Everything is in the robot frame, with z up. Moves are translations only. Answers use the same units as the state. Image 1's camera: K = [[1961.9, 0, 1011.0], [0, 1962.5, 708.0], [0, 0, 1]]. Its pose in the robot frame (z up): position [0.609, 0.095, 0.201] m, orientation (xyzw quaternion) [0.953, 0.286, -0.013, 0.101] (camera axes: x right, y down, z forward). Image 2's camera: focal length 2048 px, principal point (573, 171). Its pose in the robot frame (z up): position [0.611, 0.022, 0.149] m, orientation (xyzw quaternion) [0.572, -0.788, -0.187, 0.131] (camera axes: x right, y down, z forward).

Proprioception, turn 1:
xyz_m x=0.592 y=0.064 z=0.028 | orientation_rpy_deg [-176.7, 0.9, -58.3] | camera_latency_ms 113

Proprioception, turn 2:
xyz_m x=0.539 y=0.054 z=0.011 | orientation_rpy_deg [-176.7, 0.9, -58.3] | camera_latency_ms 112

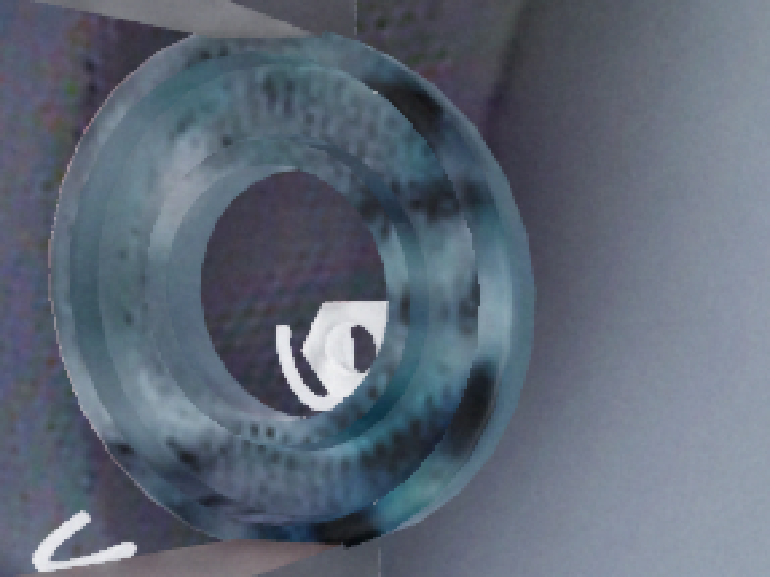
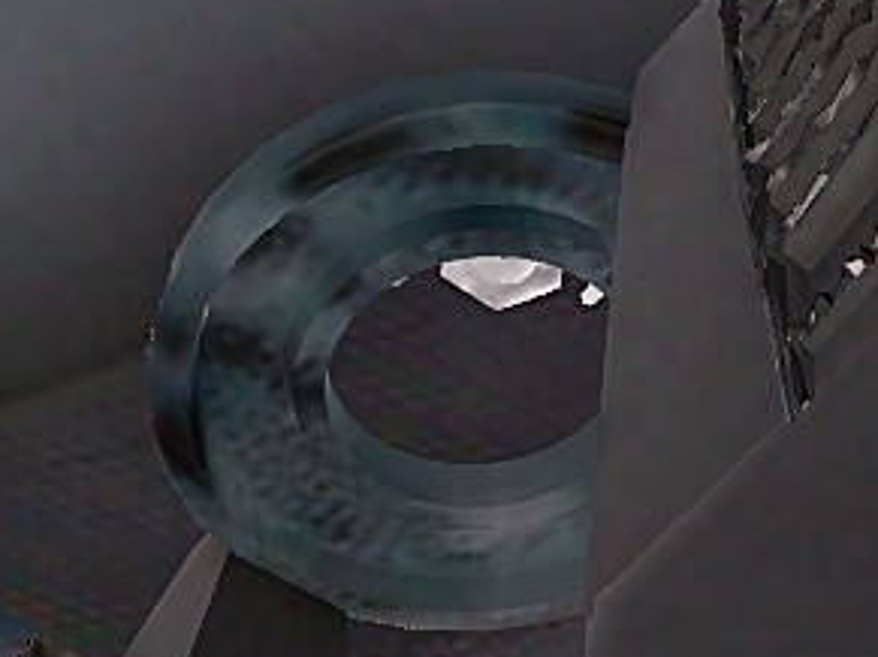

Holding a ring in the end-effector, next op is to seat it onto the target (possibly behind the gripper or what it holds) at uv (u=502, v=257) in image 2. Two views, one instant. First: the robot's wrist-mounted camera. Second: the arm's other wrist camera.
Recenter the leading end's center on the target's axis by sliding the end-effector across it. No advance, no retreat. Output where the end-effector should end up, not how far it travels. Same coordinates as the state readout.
x=0.543 y=0.051 z=0.011

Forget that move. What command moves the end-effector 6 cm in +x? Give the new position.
x=0.599 y=0.054 z=0.011
